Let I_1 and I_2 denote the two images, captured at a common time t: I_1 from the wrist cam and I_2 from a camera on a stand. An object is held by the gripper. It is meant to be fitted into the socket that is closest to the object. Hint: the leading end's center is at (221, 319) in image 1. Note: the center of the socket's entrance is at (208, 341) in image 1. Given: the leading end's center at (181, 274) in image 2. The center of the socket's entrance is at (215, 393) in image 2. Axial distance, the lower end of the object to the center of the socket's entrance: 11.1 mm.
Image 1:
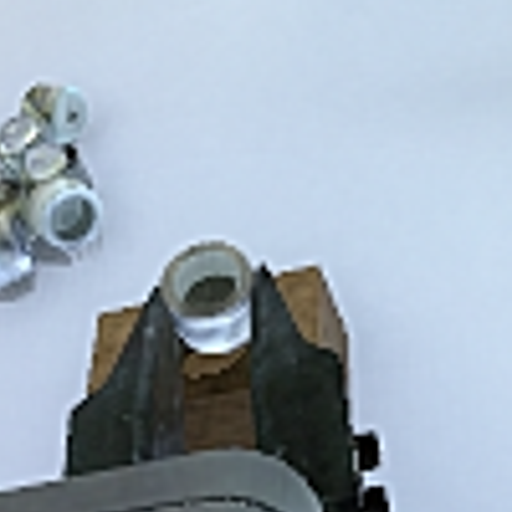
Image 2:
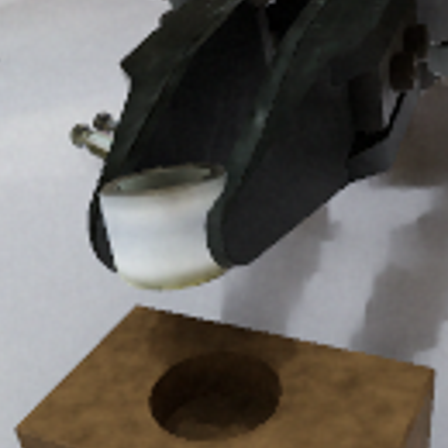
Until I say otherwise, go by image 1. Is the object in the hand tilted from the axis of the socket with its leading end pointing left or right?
Left
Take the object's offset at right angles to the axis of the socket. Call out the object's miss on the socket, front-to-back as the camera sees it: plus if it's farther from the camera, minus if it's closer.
-9 mm
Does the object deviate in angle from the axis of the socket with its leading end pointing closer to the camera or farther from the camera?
Farther
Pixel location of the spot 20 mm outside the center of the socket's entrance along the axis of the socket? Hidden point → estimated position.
(165, 261)
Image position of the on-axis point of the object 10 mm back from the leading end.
(208, 284)
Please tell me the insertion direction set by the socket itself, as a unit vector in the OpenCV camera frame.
[0.38, 0.64, 0.67]
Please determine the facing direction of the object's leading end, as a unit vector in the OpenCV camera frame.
[0.25, 0.52, 0.82]
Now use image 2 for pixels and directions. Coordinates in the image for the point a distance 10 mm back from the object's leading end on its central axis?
(165, 192)
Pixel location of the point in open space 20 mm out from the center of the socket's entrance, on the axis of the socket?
(191, 248)
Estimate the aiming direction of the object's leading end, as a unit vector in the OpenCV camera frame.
[0.14, 0.90, 0.42]
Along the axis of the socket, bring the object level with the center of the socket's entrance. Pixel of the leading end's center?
(194, 347)
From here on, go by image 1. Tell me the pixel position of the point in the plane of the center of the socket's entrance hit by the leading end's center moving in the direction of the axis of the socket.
(243, 363)
